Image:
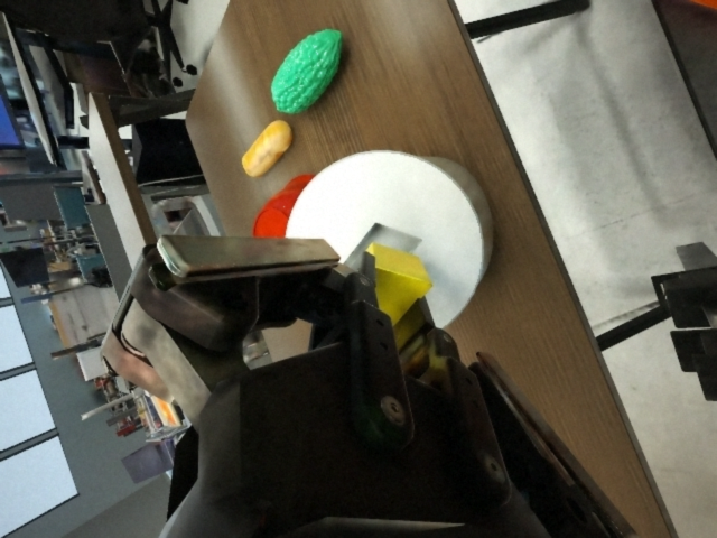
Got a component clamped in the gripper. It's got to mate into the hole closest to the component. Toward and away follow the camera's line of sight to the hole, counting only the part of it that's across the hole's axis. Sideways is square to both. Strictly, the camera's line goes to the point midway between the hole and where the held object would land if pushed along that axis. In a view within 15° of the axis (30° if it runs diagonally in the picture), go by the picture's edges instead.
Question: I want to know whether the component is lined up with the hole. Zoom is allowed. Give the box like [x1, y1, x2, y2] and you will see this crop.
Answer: [290, 180, 460, 350]
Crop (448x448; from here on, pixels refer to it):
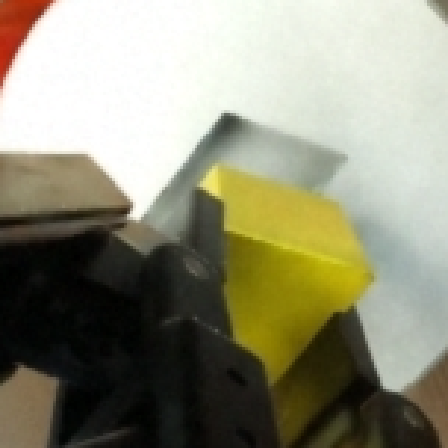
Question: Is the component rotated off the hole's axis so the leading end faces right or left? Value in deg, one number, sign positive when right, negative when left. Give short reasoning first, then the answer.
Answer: Leading end at x=222, y=250
20 mm back along its center line: x=225, y=289
If it were straight, that would be at x=208, y=277
The difference has a component of 20.6 px right
At about 5.07 px/mm, that's 20.6 / 5.07 = 4.1 mm
Its rear end leans asin(4.1 / 20) = 12° that way, so its leading end points left
=> -12
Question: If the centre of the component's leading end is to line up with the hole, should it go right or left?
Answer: Left
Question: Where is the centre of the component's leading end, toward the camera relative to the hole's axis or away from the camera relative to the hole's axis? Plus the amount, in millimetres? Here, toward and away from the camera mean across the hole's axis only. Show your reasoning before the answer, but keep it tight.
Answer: Leading end at x=222, y=250, hole at x=231, y=200
Gap along the axis ≈ 16.1 mm
Pushed straight in, it lands at x=232, y=232
Its miss has a component of 27.2 px away from the camera
Scale that way ≈ 4.07 px/mm
Offset = 27.2 / 4.07 = 6.7 mm
=> Away, 6.7 mm
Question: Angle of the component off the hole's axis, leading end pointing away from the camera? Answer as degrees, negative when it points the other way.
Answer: -2
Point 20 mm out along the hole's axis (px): x=219, y=220
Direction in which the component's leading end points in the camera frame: [0.03, -0.37, 0.93]
